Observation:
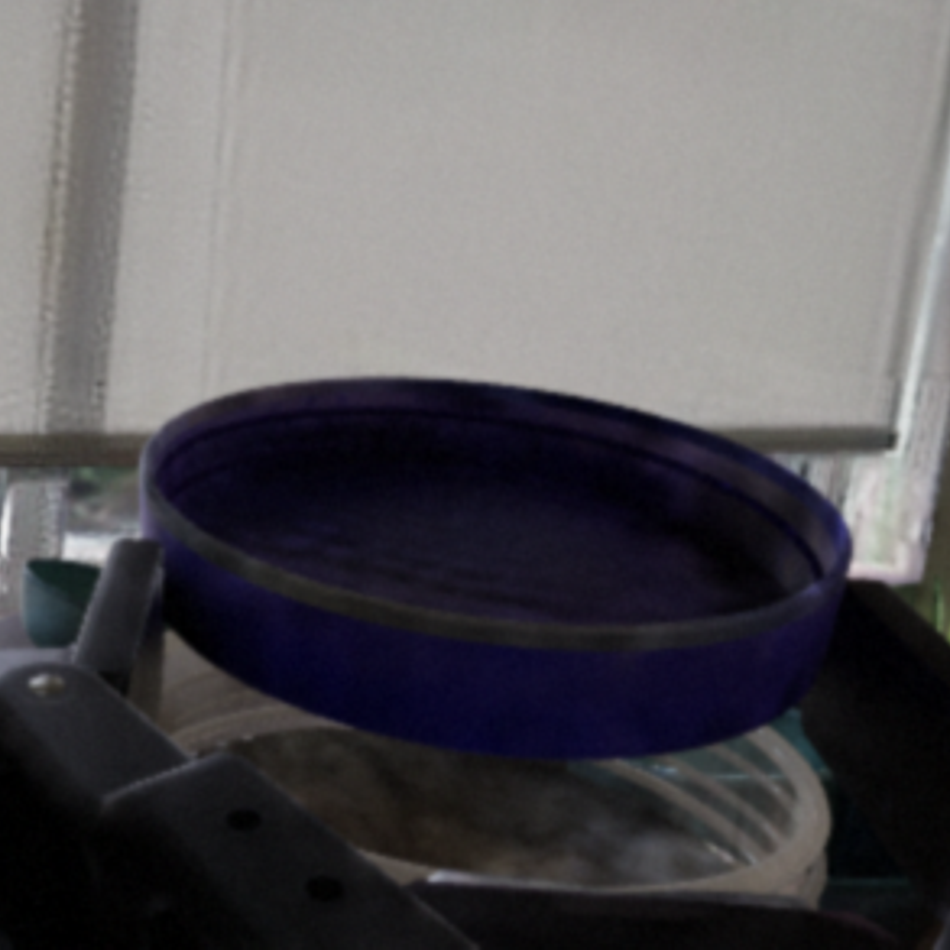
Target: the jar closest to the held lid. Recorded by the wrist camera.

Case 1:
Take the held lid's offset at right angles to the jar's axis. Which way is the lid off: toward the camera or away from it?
Away from the camera, 11.9 mm.
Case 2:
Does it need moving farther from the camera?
No.
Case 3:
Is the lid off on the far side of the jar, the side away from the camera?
Yes
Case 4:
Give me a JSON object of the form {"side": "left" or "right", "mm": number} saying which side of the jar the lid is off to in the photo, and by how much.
{"side": "left", "mm": 1.3}
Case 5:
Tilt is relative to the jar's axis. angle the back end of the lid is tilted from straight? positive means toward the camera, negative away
+9°
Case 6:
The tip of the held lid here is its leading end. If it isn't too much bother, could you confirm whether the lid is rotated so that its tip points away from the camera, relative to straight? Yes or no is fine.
Yes
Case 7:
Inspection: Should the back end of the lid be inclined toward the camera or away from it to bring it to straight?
The back end should be inclined 9° away from the camera.
